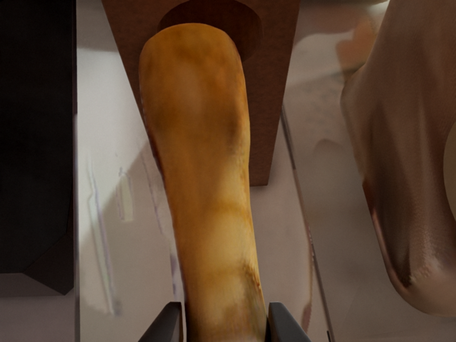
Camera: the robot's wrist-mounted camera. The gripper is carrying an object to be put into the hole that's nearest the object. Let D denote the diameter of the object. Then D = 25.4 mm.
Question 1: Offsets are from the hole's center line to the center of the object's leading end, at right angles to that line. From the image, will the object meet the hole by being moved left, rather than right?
No

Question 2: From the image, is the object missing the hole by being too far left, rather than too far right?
Yes

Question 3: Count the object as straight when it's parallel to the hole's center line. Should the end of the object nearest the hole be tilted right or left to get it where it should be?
right

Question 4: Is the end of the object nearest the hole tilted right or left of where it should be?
left

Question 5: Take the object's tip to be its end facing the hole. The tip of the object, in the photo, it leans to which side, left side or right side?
left

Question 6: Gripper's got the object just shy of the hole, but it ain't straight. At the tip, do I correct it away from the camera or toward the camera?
Away

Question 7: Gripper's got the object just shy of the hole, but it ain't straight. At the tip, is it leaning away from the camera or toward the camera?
Toward

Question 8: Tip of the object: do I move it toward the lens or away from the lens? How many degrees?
Away from the lens, 16°

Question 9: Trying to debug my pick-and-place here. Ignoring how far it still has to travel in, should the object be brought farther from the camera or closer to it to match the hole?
Farther

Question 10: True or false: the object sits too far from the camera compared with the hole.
False
